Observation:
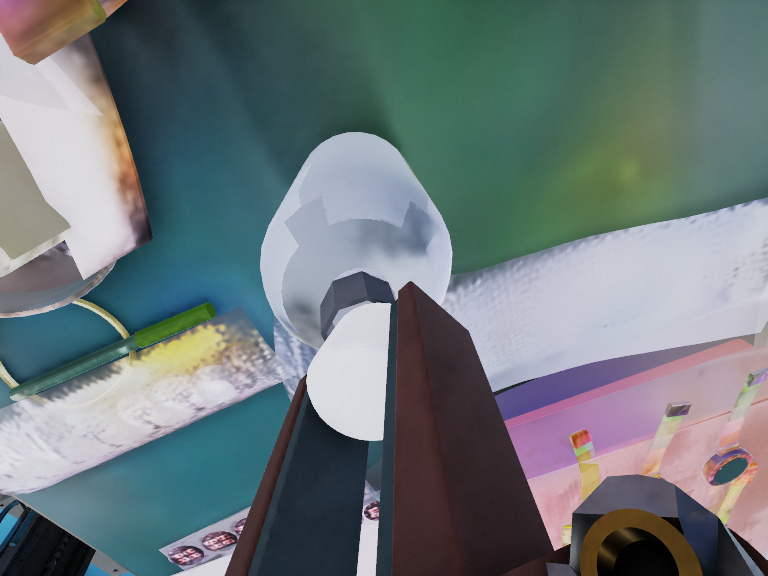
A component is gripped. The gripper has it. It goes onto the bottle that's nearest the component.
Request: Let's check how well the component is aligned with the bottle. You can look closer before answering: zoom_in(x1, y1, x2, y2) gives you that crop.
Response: zoom_in(290, 210, 490, 410)
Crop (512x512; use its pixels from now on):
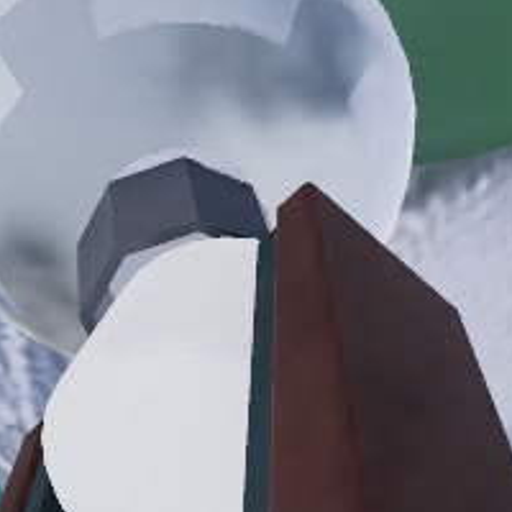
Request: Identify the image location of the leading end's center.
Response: (239, 360)
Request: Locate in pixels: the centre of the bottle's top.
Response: (190, 314)
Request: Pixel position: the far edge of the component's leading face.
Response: (258, 472)
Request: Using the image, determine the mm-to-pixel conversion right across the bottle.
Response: 9.3
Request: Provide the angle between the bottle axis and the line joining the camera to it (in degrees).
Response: 35°
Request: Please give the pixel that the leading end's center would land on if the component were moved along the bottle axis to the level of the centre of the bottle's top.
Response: (229, 321)
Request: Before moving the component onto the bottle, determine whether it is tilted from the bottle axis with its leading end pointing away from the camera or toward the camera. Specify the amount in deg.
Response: Away, 7°
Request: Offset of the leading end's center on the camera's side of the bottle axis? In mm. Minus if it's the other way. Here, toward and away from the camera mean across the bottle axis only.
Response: -2
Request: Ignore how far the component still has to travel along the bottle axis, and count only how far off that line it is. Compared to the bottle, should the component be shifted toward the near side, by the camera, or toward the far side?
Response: Toward the near side, 2 mm.
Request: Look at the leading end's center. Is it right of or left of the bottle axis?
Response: Right
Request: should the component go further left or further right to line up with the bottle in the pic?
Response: further left
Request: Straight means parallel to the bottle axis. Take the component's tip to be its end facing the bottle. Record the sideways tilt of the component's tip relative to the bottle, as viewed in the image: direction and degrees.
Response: Right, 16°
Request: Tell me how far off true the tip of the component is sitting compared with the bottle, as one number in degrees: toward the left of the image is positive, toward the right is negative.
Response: -16°
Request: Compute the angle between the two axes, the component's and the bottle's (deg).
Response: 18°
